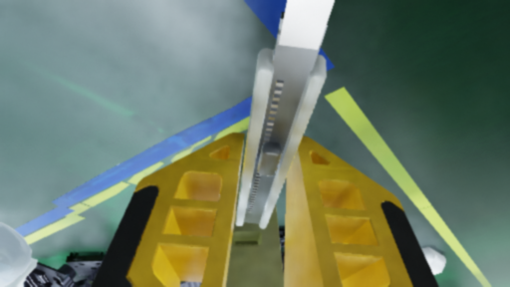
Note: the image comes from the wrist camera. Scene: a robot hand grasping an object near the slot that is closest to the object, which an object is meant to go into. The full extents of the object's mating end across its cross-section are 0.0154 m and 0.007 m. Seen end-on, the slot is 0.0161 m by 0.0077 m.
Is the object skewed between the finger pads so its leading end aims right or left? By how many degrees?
0°

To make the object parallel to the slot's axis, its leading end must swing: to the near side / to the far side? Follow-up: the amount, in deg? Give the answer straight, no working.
near side, 6°

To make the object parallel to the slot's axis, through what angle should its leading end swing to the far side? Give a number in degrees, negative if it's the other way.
-6

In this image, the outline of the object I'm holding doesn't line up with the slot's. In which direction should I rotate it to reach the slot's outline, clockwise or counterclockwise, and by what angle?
Counterclockwise, 8°.

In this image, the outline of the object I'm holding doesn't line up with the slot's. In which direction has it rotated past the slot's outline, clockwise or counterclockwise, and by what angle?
Clockwise, 8°.
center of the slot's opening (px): (247, 238)
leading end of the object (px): (251, 221)
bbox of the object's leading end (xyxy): [235, 213, 266, 229]
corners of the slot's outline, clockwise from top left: (232, 231), (261, 231), (262, 244), (233, 245)
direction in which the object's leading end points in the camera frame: [-0.09, 0.49, 0.87]
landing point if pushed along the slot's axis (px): (246, 238)
